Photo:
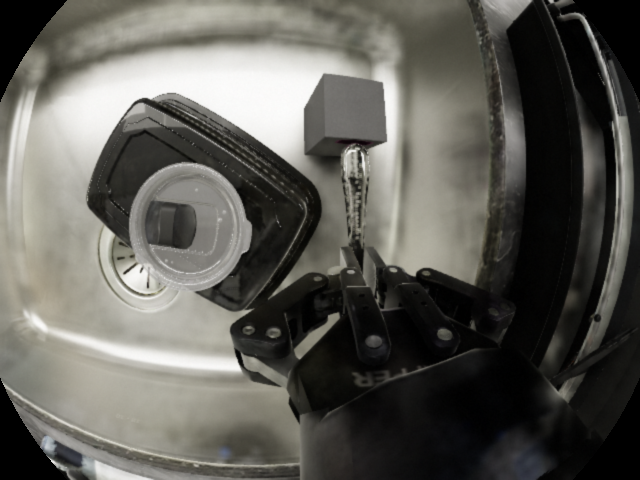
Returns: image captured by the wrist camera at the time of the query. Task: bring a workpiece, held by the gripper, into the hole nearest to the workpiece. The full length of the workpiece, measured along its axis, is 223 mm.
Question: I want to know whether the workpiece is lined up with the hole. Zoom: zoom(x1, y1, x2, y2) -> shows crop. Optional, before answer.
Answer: zoom(310, 130, 440, 260)
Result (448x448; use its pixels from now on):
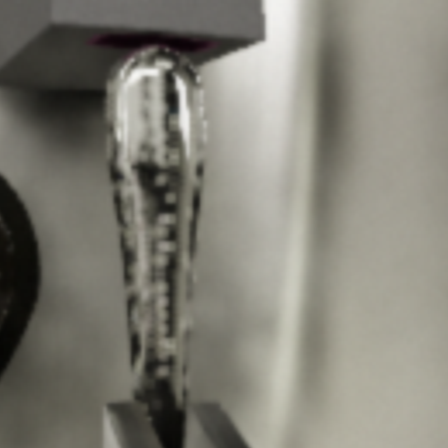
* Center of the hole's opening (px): [153, 43]
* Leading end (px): [153, 46]
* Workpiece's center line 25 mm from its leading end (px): [158, 167]
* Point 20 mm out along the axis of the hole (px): [155, 137]
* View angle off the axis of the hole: 78 deg
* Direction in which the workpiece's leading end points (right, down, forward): [-0.03, -0.98, -0.20]
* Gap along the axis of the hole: 1.7 mm
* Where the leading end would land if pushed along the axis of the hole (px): [153, 38]
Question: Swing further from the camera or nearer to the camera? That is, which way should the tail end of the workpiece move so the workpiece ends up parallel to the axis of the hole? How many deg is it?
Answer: 0 deg
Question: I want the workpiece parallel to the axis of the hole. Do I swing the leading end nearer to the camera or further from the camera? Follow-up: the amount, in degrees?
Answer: 0 deg
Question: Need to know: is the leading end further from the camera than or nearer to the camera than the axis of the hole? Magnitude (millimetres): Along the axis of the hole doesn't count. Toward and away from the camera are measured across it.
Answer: Can't tell exactly from this view: somewhere between 17.0 mm nearer and 2.0 mm nearer. I'd look again from closer, or from another side.
